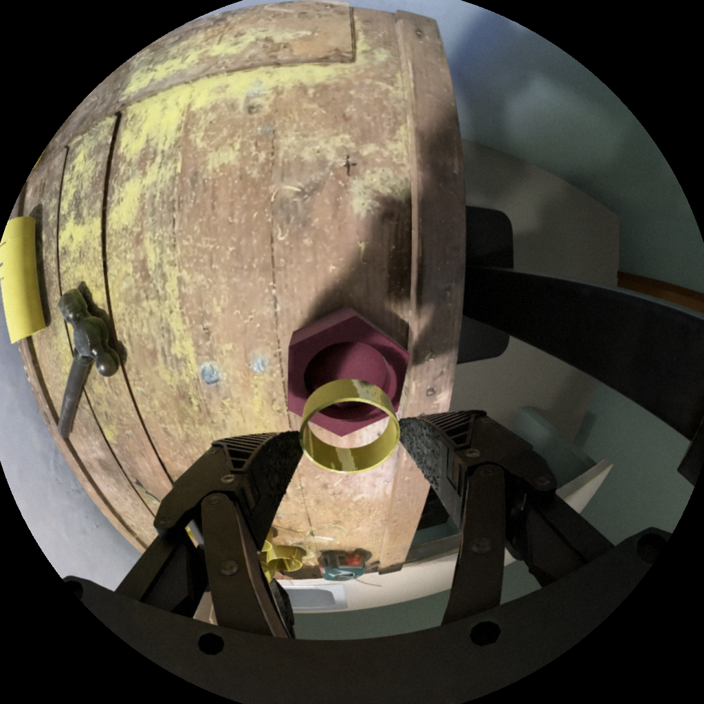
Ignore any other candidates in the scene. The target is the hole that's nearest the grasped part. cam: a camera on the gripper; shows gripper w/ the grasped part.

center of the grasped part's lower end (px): (348, 417)
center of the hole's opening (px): (347, 383)
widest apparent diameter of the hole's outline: 89 px
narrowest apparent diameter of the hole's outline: 77 px
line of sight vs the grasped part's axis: 36 degrees
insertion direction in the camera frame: [-0.14, -0.34, 0.93]
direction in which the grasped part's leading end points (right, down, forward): [-0.06, -0.37, 0.93]
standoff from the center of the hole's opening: 24 mm
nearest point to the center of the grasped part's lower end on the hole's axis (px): (353, 402)
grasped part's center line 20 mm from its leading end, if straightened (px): (353, 439)
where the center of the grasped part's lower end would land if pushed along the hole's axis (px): (343, 397)
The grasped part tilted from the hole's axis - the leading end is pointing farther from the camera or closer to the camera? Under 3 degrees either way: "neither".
neither
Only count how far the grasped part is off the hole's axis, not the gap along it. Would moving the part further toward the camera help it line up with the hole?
Yes
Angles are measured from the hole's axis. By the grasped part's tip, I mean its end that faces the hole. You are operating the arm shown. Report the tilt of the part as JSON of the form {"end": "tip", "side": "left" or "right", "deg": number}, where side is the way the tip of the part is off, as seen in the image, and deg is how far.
{"end": "tip", "side": "right", "deg": 5}
